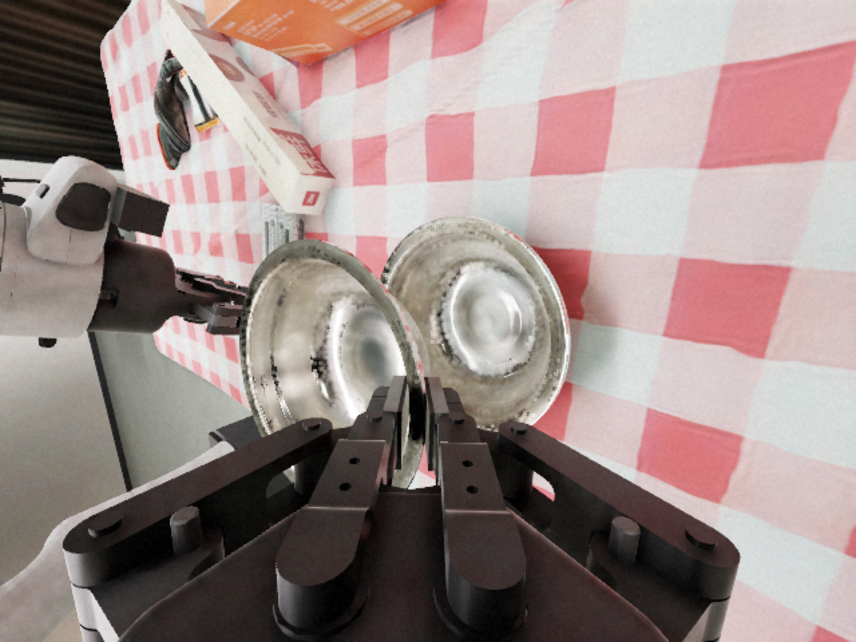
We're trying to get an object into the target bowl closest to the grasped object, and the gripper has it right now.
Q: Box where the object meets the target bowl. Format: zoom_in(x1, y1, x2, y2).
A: zoom_in(290, 130, 760, 600)
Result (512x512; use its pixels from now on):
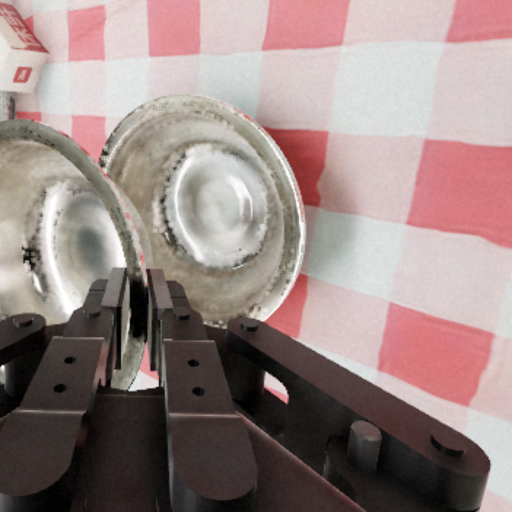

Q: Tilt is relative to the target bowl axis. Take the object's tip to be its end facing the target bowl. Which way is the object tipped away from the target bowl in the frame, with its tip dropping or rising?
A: dropping

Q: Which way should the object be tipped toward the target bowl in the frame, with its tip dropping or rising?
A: rising

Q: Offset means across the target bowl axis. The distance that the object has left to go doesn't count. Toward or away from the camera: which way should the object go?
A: Toward the camera

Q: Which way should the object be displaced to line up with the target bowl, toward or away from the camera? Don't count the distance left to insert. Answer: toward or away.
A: toward

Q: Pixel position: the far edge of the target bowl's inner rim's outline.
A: (109, 245)

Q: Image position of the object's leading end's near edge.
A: (142, 232)

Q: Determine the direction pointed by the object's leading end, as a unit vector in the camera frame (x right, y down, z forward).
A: [0.58, -0.14, 0.80]

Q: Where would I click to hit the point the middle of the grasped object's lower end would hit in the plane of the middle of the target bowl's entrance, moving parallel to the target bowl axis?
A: (137, 234)

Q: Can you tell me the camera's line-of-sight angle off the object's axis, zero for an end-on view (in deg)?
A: 46

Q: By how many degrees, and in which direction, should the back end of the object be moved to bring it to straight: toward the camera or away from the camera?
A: 5°, away from the camera

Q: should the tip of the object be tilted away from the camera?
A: no

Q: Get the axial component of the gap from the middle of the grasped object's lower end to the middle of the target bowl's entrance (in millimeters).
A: 36.2

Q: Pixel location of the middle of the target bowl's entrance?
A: (178, 220)

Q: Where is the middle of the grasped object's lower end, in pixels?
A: (93, 250)

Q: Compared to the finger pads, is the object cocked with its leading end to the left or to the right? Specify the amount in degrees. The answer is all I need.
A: 36 degrees right

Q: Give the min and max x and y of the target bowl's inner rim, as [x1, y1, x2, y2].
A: [101, 107, 286, 324]

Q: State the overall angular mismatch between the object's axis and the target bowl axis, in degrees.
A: 5
